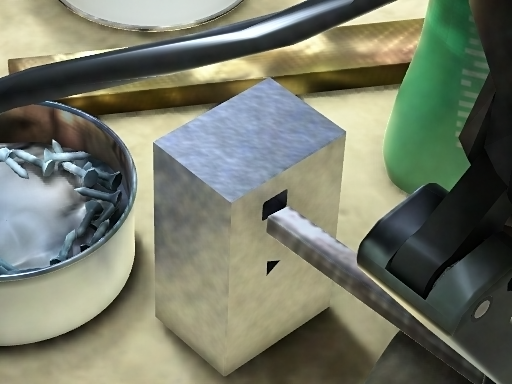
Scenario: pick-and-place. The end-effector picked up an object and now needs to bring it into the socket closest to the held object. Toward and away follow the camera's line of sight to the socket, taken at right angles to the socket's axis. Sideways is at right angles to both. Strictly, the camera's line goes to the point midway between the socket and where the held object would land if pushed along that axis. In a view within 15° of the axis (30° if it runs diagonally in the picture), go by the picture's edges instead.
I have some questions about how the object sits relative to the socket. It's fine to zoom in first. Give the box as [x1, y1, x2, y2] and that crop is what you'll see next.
[190, 150, 350, 310]
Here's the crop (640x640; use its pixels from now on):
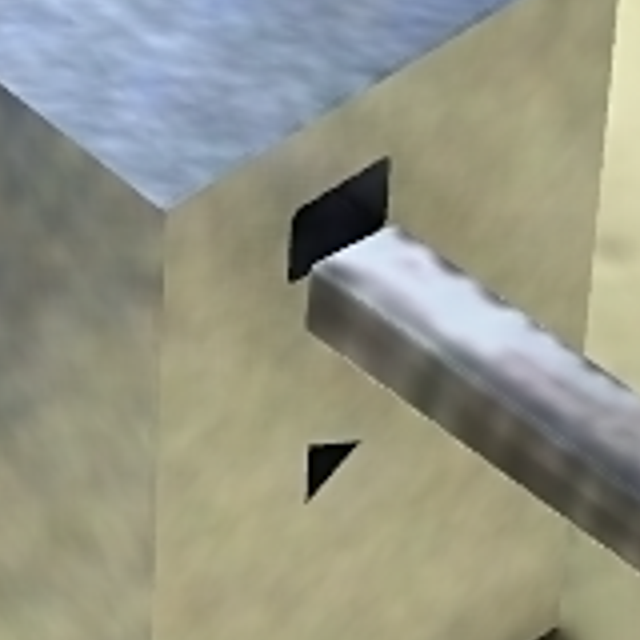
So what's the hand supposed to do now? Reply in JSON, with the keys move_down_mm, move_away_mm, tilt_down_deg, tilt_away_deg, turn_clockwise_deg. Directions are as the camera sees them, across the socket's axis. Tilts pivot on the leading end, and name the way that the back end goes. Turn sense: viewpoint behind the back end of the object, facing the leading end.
{"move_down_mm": -2.8, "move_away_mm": 3.1, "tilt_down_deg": 2, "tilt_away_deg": 3, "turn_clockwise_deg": -7}
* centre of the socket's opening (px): [339, 219]
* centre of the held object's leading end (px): [347, 274]
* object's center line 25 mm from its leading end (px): [592, 450]
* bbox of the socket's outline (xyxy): [287, 152, 391, 286]
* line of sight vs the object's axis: 57°
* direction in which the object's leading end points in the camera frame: [-0.67, -0.48, 0.56]
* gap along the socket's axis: 5.2 mm
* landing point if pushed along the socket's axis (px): [298, 236]
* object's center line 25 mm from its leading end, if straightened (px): [592, 464]
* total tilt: 3°
